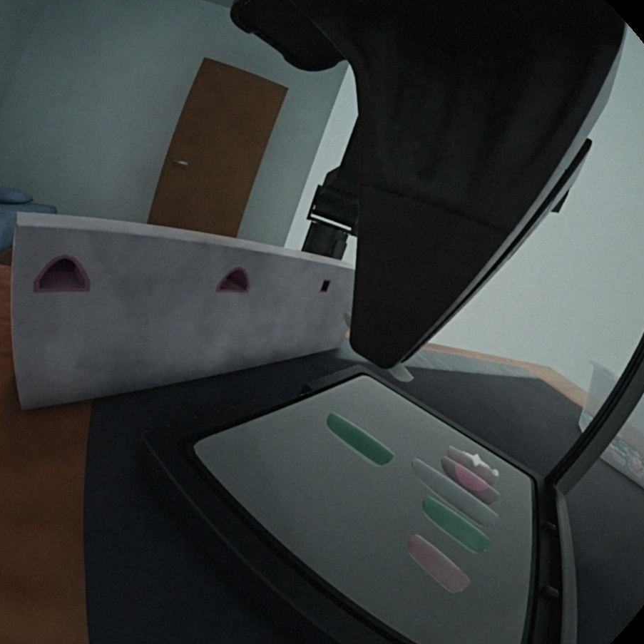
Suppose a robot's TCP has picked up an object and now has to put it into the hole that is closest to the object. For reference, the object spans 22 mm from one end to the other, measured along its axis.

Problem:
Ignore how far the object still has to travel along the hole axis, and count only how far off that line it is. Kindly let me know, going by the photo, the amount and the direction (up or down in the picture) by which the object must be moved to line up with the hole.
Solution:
Down, 6 mm
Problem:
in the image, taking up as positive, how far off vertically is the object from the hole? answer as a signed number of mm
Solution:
+6 mm
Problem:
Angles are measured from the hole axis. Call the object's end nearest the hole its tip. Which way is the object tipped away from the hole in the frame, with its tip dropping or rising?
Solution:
rising
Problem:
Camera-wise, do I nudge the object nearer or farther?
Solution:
nearer
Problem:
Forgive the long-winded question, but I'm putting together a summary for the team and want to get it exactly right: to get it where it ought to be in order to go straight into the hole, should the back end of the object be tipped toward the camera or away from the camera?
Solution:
Toward
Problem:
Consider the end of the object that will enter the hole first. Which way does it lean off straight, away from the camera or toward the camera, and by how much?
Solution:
Toward the camera, 4°
